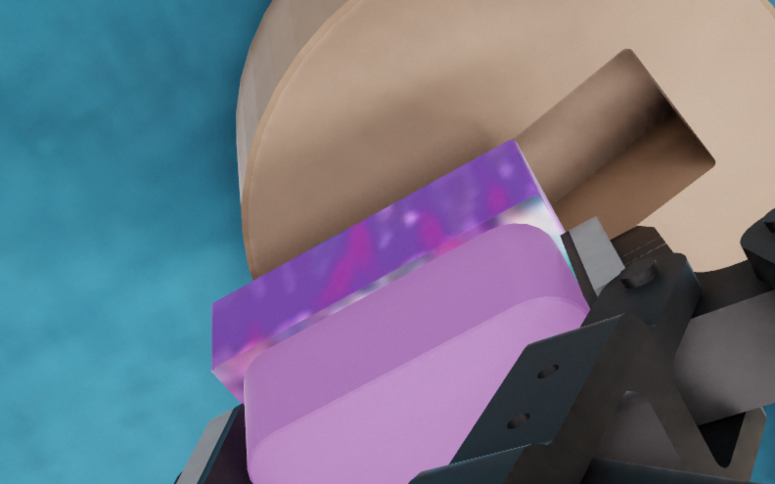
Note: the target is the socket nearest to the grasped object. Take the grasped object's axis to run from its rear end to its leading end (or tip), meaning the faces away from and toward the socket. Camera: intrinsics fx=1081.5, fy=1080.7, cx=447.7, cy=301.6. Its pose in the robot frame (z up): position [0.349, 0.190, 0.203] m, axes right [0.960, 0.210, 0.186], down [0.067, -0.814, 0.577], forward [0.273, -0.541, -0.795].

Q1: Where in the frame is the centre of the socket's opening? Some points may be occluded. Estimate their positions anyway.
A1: (538, 214)
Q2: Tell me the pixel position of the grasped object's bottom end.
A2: (400, 283)
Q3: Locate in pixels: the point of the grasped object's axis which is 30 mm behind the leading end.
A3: (426, 389)
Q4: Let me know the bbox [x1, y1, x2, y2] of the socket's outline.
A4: [357, 45, 718, 357]
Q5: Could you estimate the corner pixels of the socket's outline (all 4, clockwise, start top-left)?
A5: (357, 265), (628, 45), (718, 163), (462, 357)
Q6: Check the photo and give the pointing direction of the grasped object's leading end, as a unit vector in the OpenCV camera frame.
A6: [-0.18, -0.59, 0.79]
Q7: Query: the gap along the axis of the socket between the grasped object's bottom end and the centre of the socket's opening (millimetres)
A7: 6.1 mm
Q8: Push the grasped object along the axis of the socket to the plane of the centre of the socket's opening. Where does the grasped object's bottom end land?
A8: (395, 265)
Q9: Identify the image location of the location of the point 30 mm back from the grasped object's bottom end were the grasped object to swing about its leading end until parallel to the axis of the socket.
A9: (428, 387)
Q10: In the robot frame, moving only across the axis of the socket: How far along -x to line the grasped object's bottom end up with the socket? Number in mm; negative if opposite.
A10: -25.1
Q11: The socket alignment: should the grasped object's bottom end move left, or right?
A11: Right
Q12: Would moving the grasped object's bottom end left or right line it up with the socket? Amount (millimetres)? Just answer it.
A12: Right, 28.6 mm
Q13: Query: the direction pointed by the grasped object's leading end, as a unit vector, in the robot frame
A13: [0.01, 0.01, -1.00]
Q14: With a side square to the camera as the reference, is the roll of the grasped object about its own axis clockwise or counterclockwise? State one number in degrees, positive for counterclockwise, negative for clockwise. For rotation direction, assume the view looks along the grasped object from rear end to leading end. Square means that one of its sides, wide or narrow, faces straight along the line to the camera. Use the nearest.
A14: 17
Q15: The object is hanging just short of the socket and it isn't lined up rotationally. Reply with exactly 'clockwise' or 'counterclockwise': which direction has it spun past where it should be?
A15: clockwise
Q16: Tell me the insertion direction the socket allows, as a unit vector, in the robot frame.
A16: [0.00, 0.00, -1.00]
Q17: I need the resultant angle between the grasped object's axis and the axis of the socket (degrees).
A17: 1 degree
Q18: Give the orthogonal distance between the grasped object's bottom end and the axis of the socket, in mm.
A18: 28.6 mm
